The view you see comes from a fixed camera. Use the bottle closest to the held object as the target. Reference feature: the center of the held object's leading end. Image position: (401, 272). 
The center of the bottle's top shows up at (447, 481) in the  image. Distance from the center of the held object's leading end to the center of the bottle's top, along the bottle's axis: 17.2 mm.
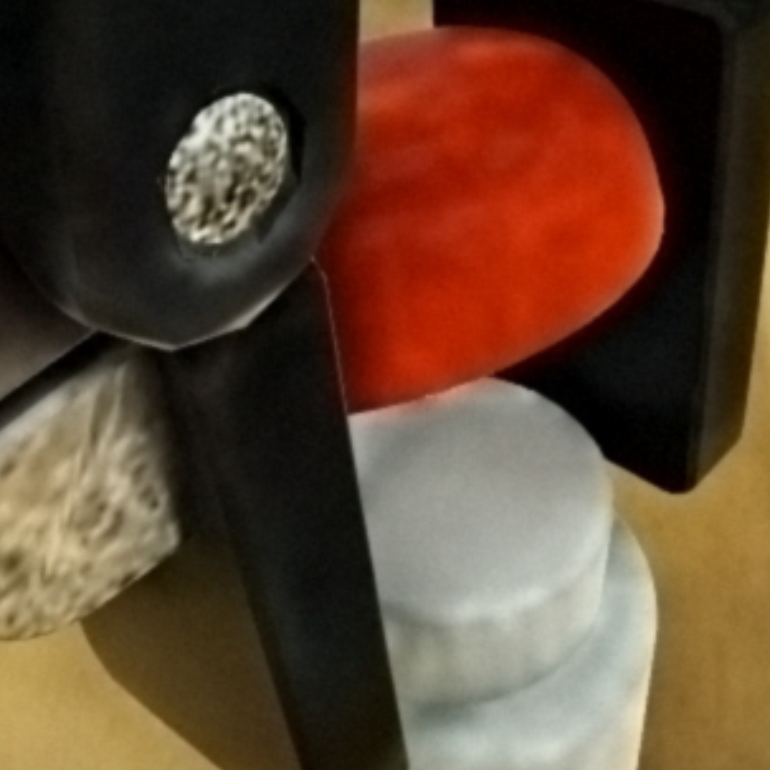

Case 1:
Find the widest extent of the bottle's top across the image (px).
338
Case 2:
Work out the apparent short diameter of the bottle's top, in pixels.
252
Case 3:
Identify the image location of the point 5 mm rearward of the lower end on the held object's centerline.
(376, 192)
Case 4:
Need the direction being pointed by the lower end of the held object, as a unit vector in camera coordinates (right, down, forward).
[0.20, 0.77, 0.61]
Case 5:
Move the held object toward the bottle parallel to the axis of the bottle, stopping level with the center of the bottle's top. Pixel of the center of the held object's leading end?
(404, 481)
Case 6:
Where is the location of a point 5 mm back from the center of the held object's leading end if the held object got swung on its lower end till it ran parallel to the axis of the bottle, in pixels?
(400, 199)
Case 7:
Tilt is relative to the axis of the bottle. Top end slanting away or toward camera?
away
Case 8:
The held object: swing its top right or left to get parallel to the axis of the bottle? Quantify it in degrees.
15.4 degrees right
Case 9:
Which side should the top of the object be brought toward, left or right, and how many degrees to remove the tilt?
Right, 15.4°
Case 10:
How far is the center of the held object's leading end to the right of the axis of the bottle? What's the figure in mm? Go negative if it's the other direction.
-2.8
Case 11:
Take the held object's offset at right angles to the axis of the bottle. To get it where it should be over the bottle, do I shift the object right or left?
right
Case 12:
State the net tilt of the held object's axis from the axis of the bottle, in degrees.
20.0
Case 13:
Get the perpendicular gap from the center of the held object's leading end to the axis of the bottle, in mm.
2.8
